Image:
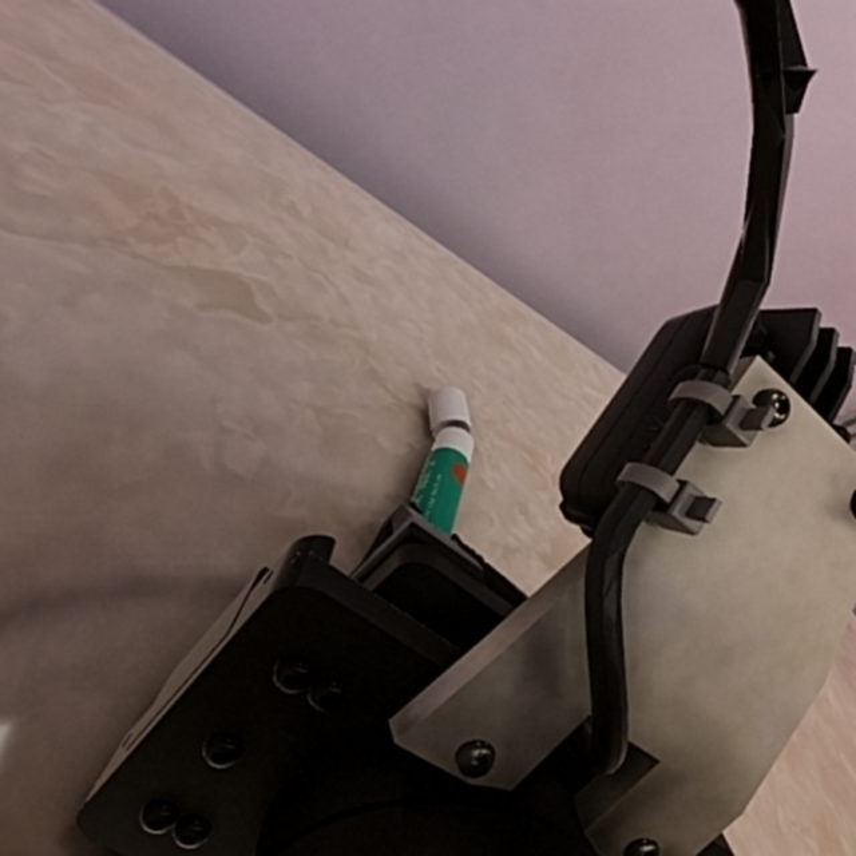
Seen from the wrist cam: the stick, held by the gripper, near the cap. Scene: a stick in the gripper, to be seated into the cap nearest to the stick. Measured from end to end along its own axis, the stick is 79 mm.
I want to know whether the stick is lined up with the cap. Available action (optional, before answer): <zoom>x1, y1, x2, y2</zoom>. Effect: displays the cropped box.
<zoom>330, 380, 550, 600</zoom>
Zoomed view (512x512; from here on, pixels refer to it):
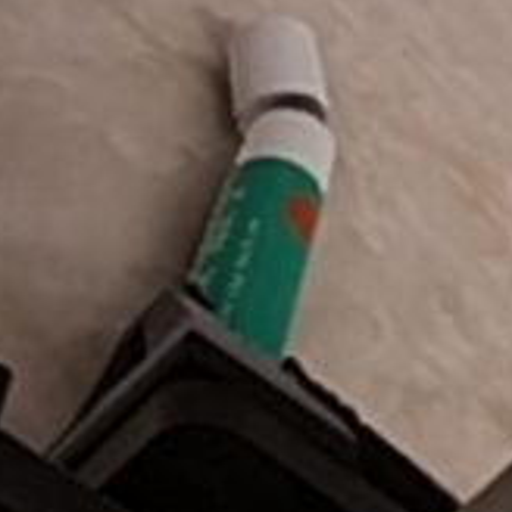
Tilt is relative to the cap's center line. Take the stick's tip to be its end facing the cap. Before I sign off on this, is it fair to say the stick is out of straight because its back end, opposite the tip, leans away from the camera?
No
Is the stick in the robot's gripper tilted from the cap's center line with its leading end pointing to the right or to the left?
right
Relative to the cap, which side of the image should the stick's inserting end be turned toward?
Left
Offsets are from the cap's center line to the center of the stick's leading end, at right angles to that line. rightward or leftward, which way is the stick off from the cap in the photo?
rightward
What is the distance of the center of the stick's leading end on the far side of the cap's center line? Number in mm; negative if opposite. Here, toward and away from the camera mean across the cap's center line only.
-1.5
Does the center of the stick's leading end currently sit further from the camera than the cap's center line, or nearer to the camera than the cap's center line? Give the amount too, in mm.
1.5 mm nearer
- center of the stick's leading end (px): (291, 143)
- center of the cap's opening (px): (282, 120)
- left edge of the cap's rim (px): (238, 127)
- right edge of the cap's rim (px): (326, 114)
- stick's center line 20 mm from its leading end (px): (270, 208)
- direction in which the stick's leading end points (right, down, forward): [0.24, -0.59, 0.77]
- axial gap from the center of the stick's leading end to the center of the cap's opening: 7.5 mm
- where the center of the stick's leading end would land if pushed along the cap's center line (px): (287, 115)
